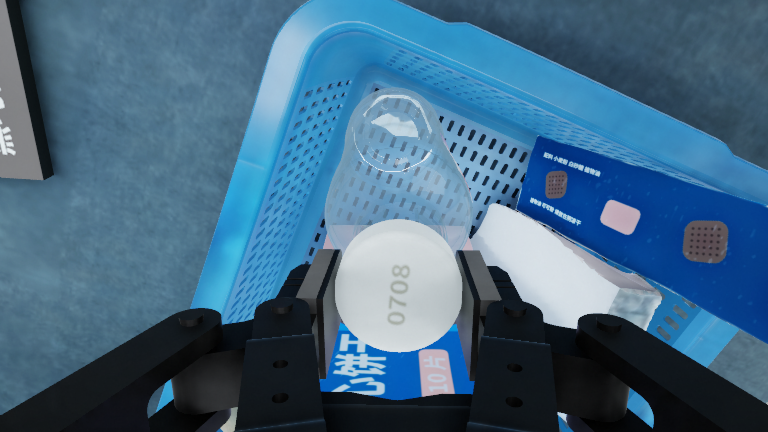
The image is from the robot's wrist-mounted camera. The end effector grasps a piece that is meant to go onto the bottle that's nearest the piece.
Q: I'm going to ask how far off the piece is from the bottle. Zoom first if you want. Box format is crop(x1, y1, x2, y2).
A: crop(280, 180, 480, 380)
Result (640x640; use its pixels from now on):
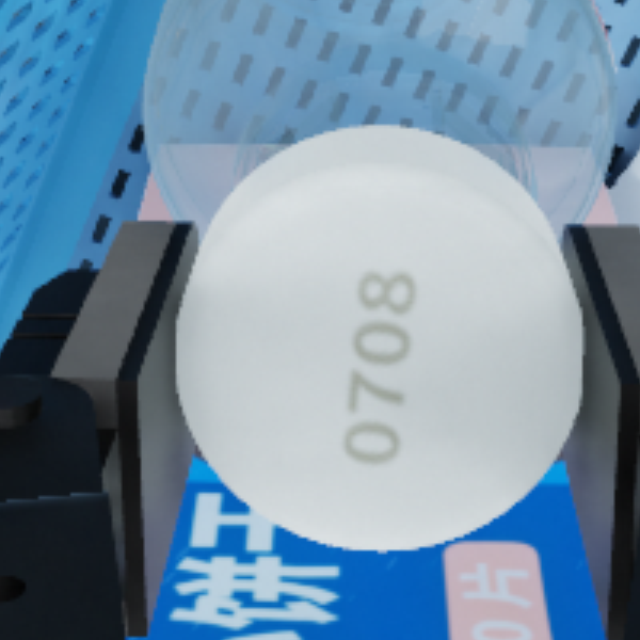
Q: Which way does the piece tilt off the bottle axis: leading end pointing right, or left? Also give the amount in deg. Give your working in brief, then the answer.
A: Leading end at (379, 302)
10 mm back along its center line: (379, 341)
If it were straight, that would be at (381, 358)
The difference has a component of 1.0 px left
At about 11.08 px/mm, that's 1.0 / 11.08 = 0.1 mm
Its tail end leans asin(0.1 / 10) = 1° that way, so its leading end points right
Final answer: Right, 1°
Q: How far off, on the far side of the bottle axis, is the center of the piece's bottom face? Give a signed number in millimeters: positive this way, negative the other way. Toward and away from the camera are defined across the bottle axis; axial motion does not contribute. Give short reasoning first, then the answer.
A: Leading end at (379, 302), bottle at (385, 248)
Gap along the axis ≈ 16.1 mm
Pushed straight on, it lands at (377, 225)
Its miss has a component of 22.9 px closer to the camera
Scale that way ≈ 8.41 px/mm
Offset = 22.9 / 8.41 = 2.7 mm
Final answer: -2.7
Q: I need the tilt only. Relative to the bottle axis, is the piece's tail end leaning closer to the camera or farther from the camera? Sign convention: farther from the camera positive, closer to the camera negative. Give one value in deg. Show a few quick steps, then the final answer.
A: If it were straight, the piece would be seen about 30° from end-on
It's seen about 20° from end-on
Its tail end leans 30 - 20 = 10° closer to the camera, so its leading end points farther from the camera
Final answer: -10
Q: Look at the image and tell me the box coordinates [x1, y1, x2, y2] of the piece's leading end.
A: [193, 121, 566, 474]
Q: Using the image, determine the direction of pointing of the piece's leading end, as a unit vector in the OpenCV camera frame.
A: [0.03, -0.24, 0.97]
